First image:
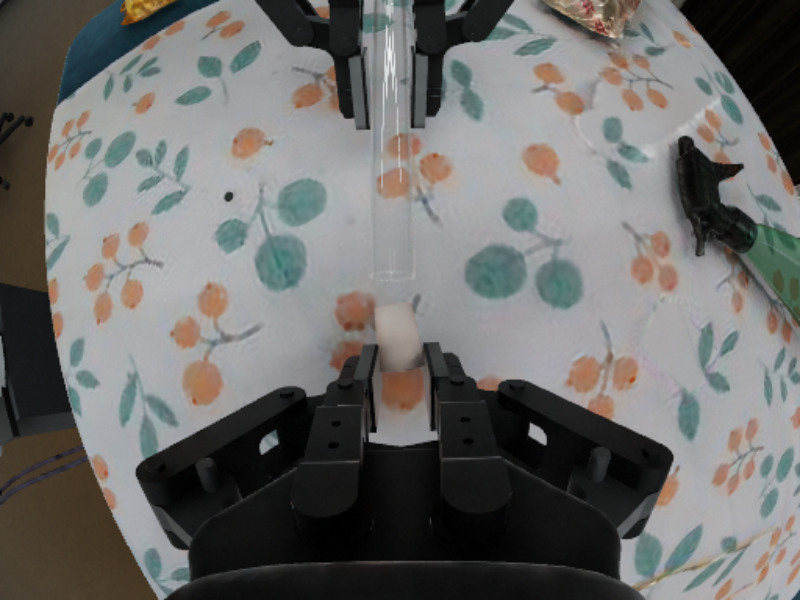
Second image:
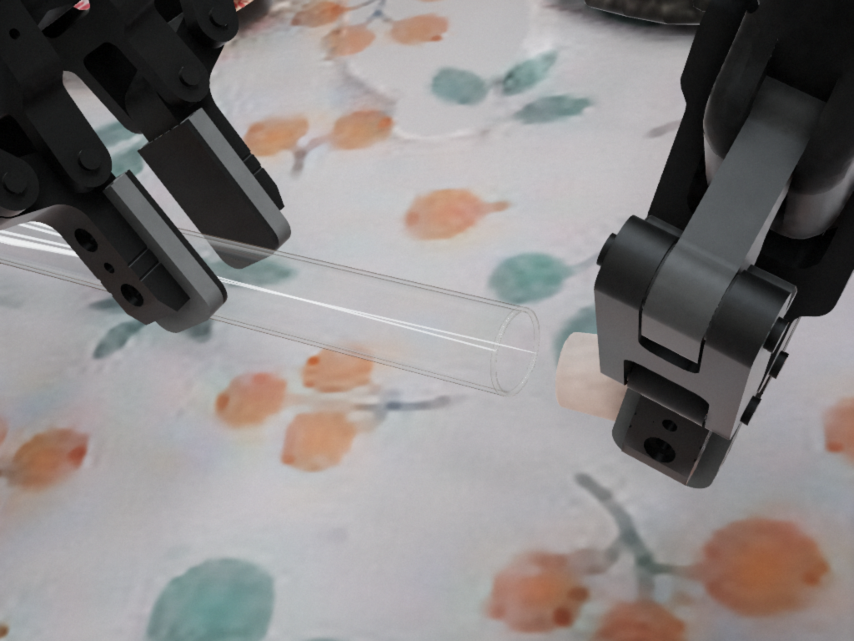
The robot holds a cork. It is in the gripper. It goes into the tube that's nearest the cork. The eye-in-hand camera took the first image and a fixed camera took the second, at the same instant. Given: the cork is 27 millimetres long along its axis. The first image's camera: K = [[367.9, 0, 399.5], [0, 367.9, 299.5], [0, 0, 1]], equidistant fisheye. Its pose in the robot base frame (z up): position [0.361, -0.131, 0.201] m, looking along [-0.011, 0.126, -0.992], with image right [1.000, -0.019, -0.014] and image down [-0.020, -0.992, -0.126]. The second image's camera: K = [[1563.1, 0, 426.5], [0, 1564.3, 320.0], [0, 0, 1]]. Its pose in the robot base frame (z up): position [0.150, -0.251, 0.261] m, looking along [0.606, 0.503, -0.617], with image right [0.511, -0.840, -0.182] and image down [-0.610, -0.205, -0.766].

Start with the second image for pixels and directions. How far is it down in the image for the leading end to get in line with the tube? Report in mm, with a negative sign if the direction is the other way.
-1
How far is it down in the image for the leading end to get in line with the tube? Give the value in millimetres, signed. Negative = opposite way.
-1
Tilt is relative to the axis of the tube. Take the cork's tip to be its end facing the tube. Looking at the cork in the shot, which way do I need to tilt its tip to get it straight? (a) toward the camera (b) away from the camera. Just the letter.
b
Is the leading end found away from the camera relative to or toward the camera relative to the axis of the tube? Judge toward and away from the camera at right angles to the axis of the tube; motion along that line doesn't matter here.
Away
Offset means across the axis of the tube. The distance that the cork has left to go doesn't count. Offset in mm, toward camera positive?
-1 mm
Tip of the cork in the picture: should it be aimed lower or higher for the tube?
higher
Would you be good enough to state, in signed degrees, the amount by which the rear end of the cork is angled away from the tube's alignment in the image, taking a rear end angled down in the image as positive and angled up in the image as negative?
-3.3°
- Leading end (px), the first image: [392, 305]
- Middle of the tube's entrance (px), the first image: [392, 277]
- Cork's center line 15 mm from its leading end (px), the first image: [398, 340]
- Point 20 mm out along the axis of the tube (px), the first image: [393, 324]
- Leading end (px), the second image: [567, 369]
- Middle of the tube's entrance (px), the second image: [518, 352]
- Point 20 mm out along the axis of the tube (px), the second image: [602, 373]
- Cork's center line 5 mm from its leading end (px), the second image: [590, 373]
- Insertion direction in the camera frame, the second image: [-0.84, -0.20, 0.50]
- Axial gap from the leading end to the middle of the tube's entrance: 12 mm
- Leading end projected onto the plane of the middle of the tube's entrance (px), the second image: [518, 357]
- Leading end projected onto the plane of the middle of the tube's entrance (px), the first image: [392, 277]
